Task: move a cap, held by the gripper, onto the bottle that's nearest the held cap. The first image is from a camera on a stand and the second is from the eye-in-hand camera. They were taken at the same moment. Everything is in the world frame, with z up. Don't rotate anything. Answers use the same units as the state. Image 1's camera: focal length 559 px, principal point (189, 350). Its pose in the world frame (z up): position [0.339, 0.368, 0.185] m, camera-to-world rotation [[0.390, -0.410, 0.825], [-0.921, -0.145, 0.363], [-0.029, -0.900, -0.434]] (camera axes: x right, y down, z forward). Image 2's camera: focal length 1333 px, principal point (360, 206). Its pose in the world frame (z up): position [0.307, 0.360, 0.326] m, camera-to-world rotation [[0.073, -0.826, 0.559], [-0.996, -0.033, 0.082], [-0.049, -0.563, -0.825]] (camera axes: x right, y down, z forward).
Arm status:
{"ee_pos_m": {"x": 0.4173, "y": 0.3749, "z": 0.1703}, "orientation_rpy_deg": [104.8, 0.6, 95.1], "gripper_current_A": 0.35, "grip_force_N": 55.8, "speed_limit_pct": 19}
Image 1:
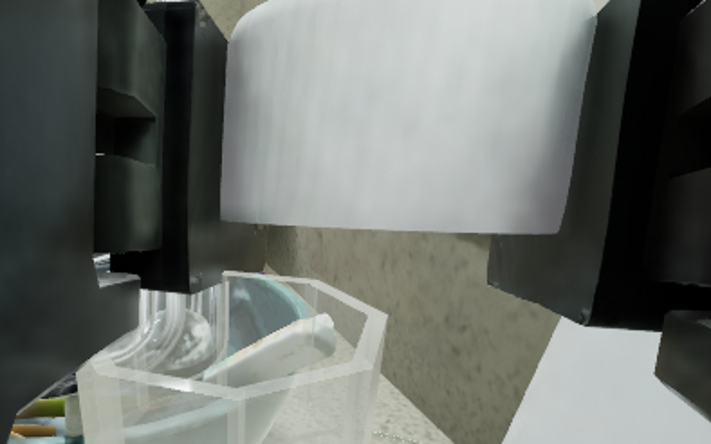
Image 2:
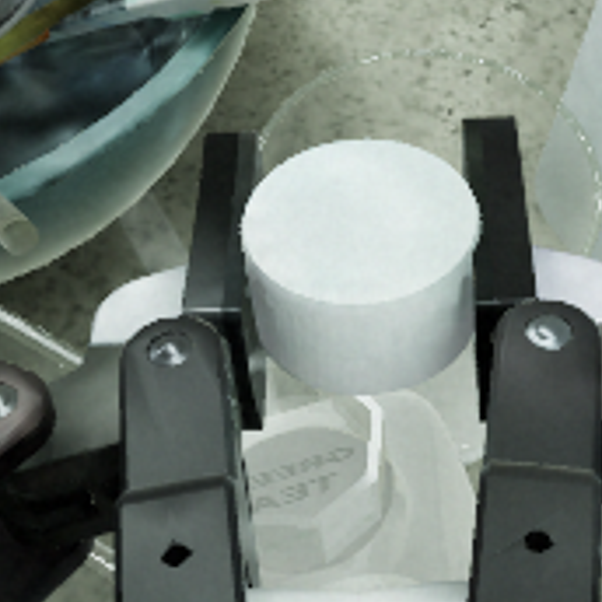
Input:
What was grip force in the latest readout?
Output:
55.8 N

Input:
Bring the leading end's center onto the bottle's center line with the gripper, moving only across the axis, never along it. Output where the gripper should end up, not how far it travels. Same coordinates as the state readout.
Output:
{"x": 0.3995, "y": 0.3837, "z": 0.1703}

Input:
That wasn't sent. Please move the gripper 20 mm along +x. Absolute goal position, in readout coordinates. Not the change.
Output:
{"x": 0.4373, "y": 0.3749, "z": 0.1703}
